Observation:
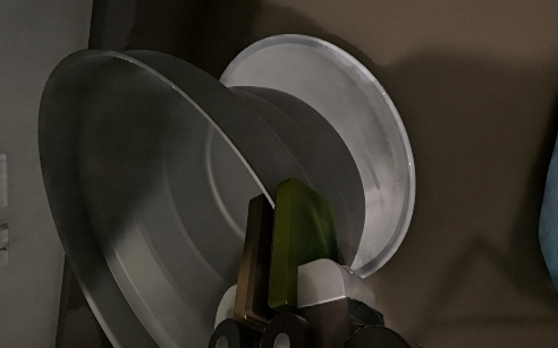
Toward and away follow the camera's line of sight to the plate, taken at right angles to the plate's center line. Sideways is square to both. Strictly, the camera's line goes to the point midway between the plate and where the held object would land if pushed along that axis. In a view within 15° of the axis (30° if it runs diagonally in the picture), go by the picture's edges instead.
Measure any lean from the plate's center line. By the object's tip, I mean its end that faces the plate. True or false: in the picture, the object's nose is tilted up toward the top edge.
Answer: True
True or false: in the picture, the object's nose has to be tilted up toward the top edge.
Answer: False
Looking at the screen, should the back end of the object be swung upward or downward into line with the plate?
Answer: upward
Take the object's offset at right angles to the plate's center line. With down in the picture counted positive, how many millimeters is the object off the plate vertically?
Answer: 10.0 mm
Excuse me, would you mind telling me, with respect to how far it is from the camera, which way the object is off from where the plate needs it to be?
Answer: Too near the camera
